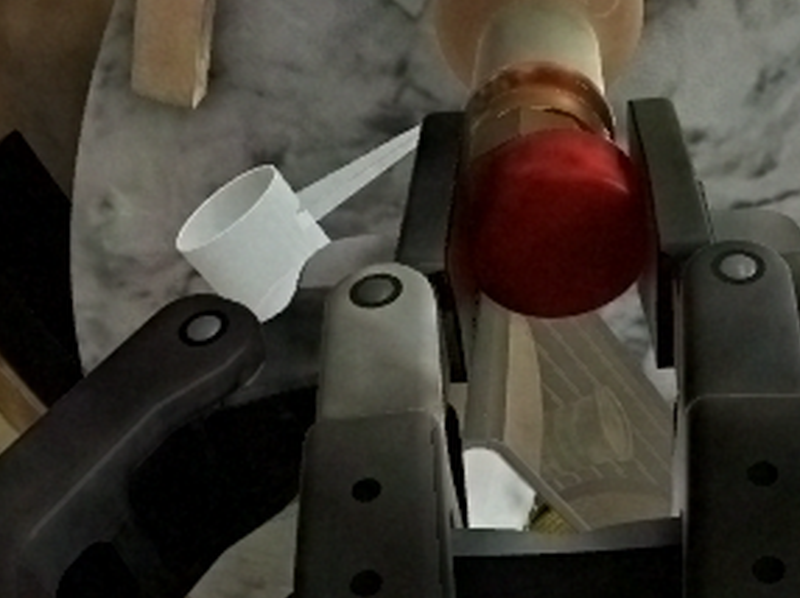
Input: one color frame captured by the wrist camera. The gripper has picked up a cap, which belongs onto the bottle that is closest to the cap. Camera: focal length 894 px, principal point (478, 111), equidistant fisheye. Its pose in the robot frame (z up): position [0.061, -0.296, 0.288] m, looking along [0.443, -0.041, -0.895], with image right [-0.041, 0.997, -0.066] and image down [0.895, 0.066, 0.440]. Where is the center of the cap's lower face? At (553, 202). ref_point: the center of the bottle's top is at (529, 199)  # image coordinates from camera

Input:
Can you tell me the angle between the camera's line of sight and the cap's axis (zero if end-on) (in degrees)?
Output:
32
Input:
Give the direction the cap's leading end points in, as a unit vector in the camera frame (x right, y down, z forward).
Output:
[0.08, -0.44, 0.90]
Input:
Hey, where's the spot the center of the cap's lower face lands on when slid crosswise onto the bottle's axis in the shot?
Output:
(529, 201)
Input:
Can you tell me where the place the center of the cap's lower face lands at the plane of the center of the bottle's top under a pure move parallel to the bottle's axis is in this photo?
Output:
(553, 200)
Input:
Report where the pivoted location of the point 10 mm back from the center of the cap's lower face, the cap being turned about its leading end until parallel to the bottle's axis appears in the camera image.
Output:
(553, 241)
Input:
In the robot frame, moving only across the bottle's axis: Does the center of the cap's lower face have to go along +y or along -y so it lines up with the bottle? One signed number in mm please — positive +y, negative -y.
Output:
-3.5
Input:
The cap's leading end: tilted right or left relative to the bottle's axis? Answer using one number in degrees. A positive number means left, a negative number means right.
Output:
-1
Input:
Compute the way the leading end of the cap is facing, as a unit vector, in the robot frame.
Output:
[0.00, 0.01, -1.00]
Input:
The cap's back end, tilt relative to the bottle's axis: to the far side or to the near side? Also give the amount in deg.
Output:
0°
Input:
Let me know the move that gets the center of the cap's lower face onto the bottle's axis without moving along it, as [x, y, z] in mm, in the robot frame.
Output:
[0.1, -3.5, 0.0]
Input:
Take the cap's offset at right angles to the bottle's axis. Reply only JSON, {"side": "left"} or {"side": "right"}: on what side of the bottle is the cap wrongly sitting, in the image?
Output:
{"side": "right"}
